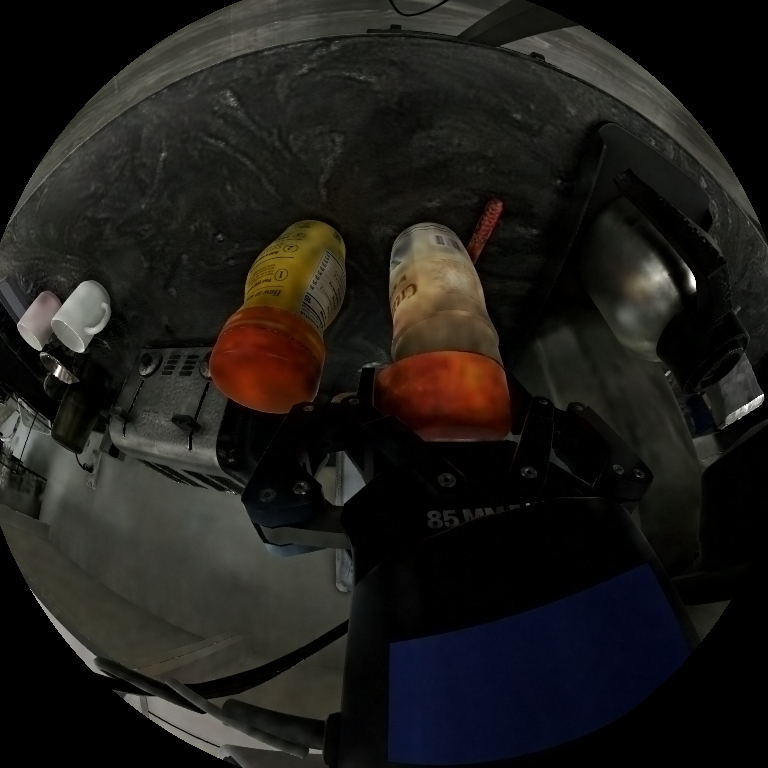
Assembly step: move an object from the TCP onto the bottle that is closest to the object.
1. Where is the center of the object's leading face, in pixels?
x=439, y=387
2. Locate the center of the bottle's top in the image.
x=451, y=387
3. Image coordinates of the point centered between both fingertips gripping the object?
x=435, y=378
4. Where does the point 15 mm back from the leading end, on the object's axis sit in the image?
x=441, y=412
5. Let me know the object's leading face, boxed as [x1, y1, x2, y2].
[373, 350, 505, 411]
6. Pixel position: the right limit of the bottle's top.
x=505, y=380
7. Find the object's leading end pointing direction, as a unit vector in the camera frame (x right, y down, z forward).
[0.02, -0.89, 0.45]
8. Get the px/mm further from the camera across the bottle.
0.9
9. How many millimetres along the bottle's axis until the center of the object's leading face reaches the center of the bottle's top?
7.5 mm
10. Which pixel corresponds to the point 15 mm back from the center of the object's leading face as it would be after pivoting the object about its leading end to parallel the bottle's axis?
x=442, y=410
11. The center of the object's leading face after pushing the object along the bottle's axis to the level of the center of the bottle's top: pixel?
x=438, y=376
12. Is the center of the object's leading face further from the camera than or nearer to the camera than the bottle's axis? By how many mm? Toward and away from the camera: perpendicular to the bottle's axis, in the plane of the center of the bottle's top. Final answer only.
13.3 mm nearer
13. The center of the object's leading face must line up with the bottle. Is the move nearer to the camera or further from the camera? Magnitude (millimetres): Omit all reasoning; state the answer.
13.3 mm further
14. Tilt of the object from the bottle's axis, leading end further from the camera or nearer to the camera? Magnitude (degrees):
7 degrees nearer
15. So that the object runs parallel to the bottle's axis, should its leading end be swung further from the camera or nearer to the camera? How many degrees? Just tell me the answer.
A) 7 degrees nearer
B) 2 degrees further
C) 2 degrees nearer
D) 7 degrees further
D
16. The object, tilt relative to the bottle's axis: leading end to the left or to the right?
right
